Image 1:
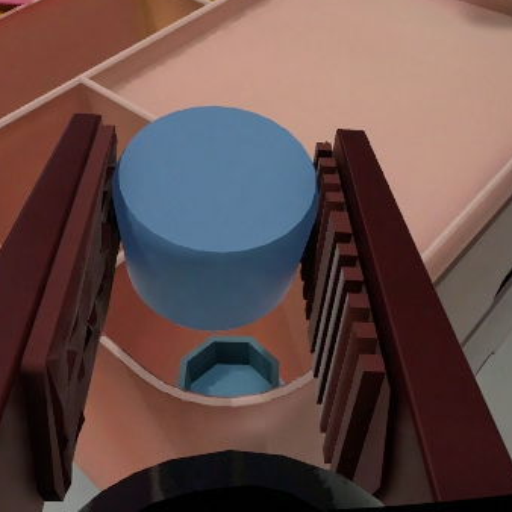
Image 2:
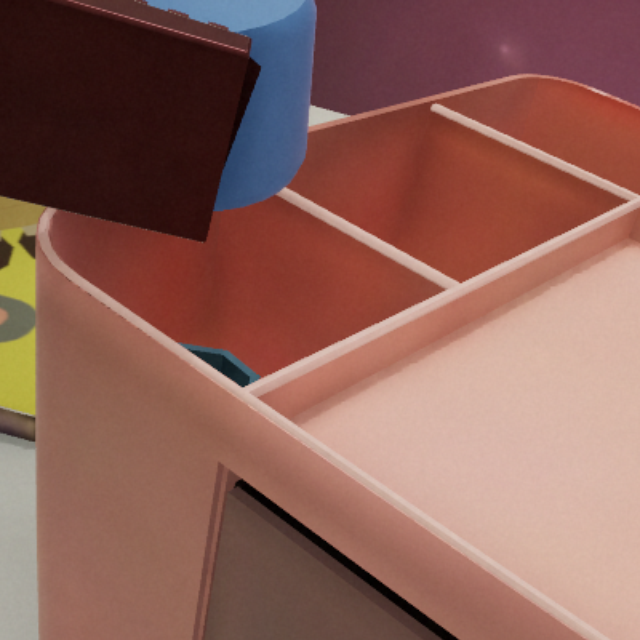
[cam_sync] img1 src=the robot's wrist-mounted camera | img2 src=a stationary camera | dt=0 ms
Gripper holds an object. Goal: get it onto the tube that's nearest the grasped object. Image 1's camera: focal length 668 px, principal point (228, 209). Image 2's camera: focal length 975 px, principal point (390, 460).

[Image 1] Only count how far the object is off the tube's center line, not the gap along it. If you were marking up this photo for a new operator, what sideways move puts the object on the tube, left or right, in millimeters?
Right, 1 mm
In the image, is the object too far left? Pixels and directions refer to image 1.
Yes
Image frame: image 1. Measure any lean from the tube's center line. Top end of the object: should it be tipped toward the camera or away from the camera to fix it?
away
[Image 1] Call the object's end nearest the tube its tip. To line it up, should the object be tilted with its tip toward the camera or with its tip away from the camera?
Tilt it 8° with its tip toward the camera.
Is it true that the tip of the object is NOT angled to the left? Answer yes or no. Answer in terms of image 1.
no
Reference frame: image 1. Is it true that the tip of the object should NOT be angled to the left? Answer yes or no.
yes
